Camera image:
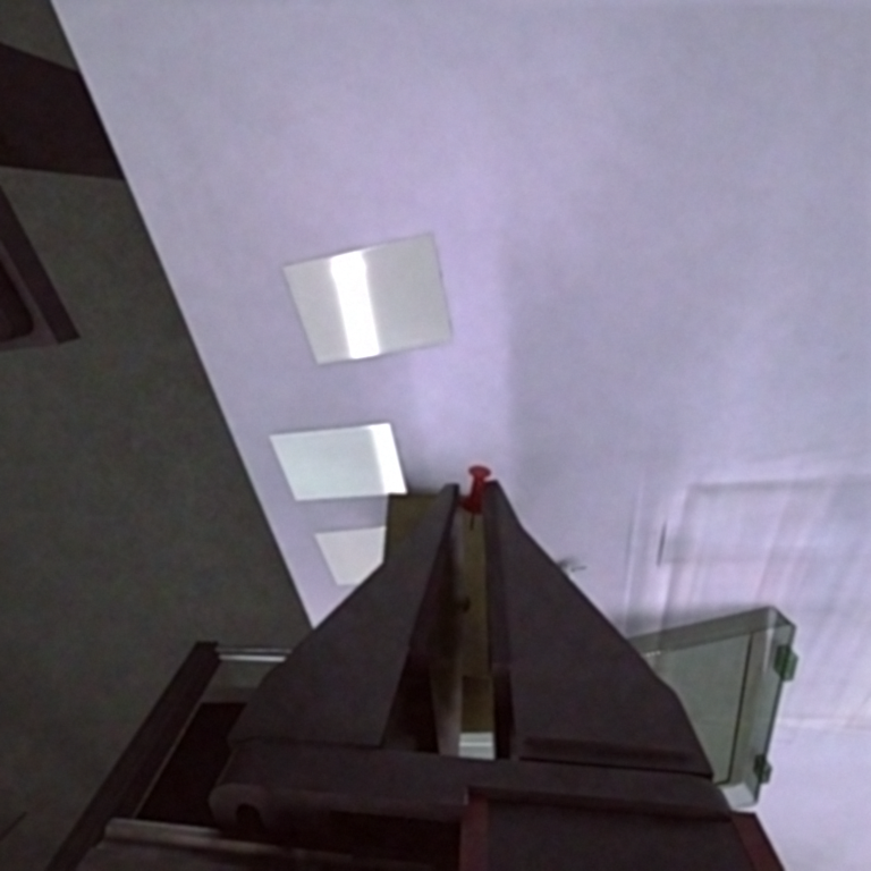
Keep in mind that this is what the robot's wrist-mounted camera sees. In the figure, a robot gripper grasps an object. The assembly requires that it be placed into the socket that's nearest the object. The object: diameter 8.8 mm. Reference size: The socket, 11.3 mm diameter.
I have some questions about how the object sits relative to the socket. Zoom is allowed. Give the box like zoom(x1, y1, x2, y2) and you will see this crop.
zoom(340, 470, 580, 710)
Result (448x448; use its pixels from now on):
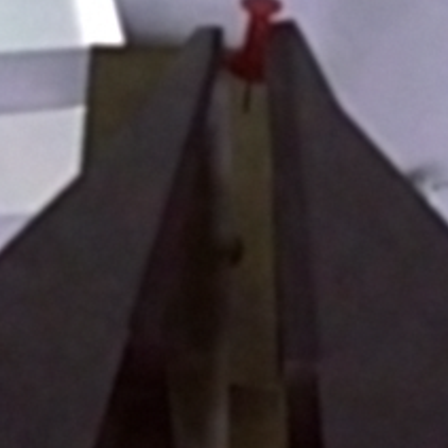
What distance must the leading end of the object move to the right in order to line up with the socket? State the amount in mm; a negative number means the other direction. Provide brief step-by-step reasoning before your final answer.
Leading end at (245, 116), socket at (215, 246)
Gap along the axis ≈ 34.7 mm
Pushed straight in, it lands at (224, 255)
Its miss has a component of 10.6 px to the right
Scale that way ≈ 5.27 px/mm
Offset = 10.6 / 5.27 = 2.0 mm
=> -2.0
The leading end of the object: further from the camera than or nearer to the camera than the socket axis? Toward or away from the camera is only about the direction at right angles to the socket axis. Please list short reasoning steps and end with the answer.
Leading end at (245, 116), socket at (215, 246)
Gap along the axis ≈ 34.7 mm
Pushed straight in, it lands at (224, 255)
Its miss has a component of 6.9 px nearer to the camera
Scale that way ≈ 4.32 px/mm
Offset = 6.9 / 4.32 = 1.6 mm
=> nearer
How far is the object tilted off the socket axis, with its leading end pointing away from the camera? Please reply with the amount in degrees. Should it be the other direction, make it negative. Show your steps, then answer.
If it were straight, the object would be seen about 49° from end-on
It's seen about 54° from end-on
Its back end leans 54 - 49 = 5° further from the camera, so its leading end points nearer to the camera
=> -5
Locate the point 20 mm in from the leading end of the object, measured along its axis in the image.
(259, 13)
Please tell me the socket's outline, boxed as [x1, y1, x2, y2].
[185, 222, 244, 271]
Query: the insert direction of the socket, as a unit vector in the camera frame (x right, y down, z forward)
[-0.07, 0.88, 0.47]
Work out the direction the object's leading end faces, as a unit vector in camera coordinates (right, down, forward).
[-0.08, 0.91, 0.40]
